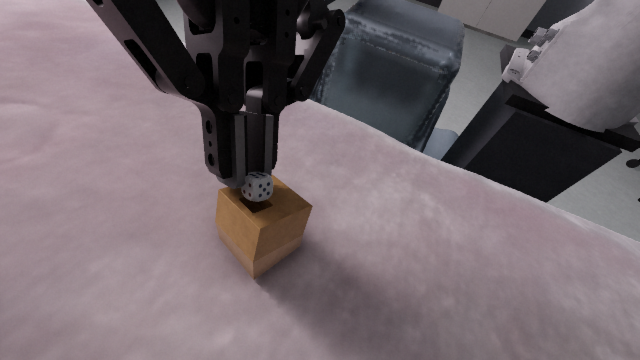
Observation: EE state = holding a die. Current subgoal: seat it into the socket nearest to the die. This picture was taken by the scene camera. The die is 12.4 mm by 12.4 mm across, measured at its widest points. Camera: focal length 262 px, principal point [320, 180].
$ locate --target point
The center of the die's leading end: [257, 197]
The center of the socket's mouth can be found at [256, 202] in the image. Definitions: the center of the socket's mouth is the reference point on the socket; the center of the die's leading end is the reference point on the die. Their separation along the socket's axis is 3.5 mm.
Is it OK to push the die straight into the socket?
Not yet. Tilt the die's tail end 9.2 degrees right and 12.7 degrees toward the camera, pivoting on its leading end. Roll it 3.2 degrees counterclockwise, as seen from its tail end. Then guide it straight in.

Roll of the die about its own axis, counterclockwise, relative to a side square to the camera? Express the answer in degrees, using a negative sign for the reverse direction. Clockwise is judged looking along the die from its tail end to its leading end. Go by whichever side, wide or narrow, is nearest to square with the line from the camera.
35.3
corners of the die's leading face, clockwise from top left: [240, 195], [259, 191], [273, 198], [253, 203]
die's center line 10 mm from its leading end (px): [257, 179]
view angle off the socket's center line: 52.6 degrees
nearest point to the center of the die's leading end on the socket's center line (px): [257, 197]
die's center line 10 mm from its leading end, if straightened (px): [260, 181]
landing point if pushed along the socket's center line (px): [256, 202]
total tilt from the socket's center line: 15.6 degrees
